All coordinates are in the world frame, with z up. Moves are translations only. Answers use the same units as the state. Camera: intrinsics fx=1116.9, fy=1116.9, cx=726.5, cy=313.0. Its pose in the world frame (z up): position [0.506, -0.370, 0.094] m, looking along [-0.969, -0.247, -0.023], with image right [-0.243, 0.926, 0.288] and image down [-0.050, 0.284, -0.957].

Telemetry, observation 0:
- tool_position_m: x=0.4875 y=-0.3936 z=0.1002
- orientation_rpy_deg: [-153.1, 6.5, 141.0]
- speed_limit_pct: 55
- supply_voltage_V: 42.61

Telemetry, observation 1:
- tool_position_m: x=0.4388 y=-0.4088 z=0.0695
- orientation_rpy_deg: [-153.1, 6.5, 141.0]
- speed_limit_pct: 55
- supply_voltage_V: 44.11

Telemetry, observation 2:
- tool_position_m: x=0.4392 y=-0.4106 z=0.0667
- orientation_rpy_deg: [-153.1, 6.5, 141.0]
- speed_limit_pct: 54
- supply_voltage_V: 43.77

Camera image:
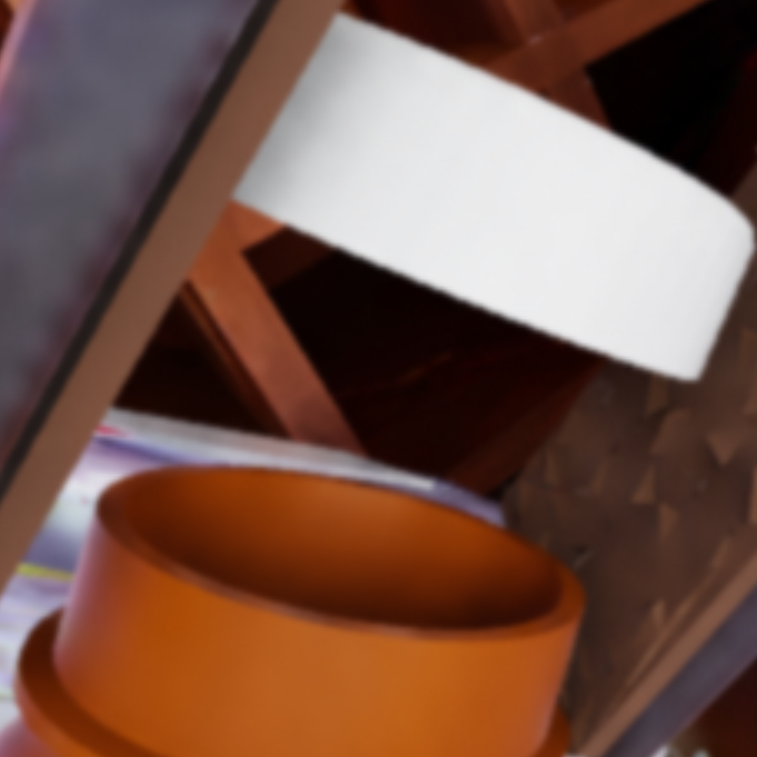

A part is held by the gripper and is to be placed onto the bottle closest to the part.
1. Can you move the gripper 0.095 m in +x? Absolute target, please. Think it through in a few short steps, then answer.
Now at x=0.4392 y=-0.4106 z=0.0667
Move by x=0.0950 y=0.0000 z=0.0000
x: 0.4392 + 0.0950 = 0.5342
y: -0.4106 + 0.0000 = -0.4106
z: 0.0667 + 0.0000 = 0.0667
Answer: x=0.5342 y=-0.4106 z=0.0667

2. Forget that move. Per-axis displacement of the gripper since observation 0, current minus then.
x=-0.0483 y=-0.0170 z=-0.0335

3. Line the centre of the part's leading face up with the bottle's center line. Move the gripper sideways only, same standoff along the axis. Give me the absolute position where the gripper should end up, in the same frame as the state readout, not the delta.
x=0.4396 y=-0.4106 z=0.0667
